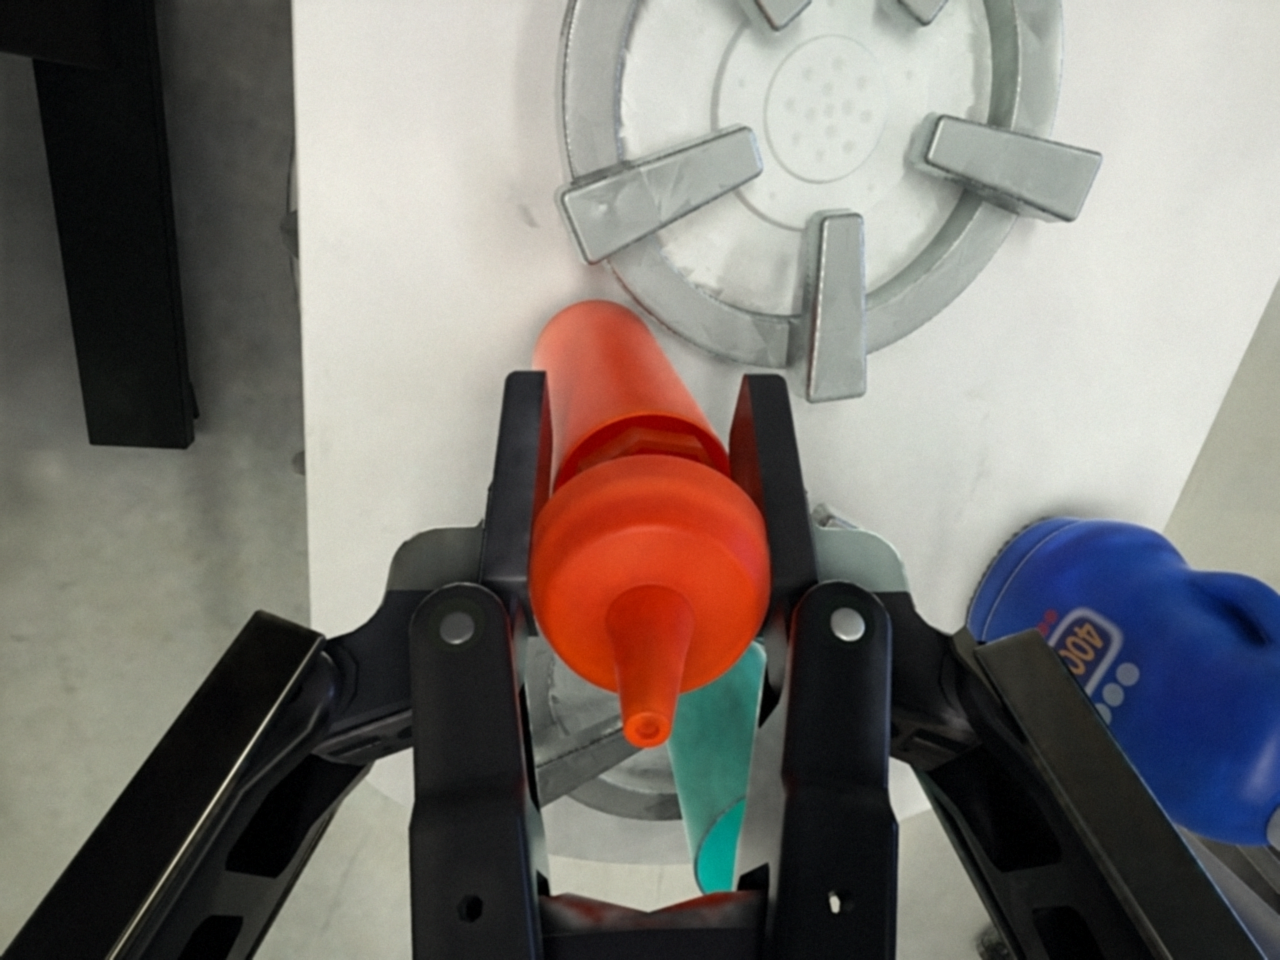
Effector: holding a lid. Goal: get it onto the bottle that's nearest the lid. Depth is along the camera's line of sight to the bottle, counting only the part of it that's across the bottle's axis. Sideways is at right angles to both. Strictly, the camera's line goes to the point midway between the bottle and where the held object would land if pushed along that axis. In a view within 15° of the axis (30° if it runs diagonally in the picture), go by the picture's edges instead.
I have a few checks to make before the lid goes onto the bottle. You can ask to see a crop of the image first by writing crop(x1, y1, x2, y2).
crop(330, 300, 910, 880)
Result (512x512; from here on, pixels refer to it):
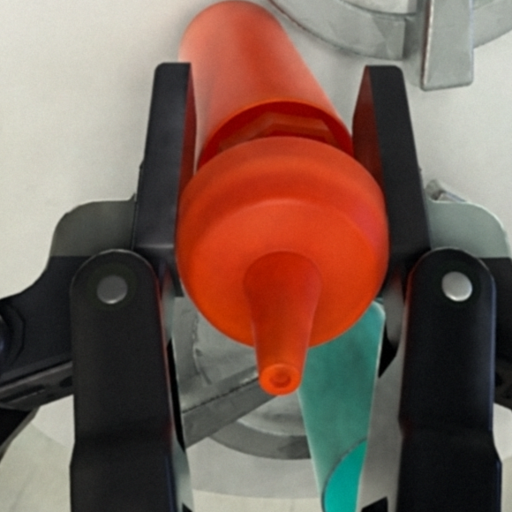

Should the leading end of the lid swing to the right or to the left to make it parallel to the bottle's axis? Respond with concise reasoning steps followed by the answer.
Leading end at x=281, y=233
30 mm back along its center line: x=289, y=361
If it were straight, that would be at x=335, y=355
The difference has a component of 43.5 px to the left
At about 8.14 px/mm, that's 43.5 / 8.14 = 5.3 mm
Its rear end leans asin(5.3 / 30) = 10° that way, so its leading end points to the right
=> left

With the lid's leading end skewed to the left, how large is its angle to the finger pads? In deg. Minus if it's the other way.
0

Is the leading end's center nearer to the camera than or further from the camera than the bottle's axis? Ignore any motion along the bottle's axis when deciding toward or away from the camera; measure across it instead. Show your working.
Leading end at x=281, y=233, bottle at x=286, y=190
Gap along the axis ≈ 22.4 mm
Pushed straight on, it lands at x=256, y=176
Its miss has a component of 25.8 px nearer to the camera
Scale that way ≈ 4.47 px/mm
Offset = 25.8 / 4.47 = 5.8 mm
=> nearer

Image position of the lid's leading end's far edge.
x=319, y=313

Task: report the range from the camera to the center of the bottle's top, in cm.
13.0 cm

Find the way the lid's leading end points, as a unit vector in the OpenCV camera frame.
[-0.02, -0.42, 0.91]

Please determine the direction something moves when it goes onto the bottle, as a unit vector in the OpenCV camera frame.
[-0.21, -0.40, 0.89]

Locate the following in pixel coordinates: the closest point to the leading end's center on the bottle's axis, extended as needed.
x=316, y=249

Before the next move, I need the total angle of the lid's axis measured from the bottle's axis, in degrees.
11 degrees

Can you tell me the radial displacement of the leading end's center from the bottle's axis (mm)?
7.1 mm
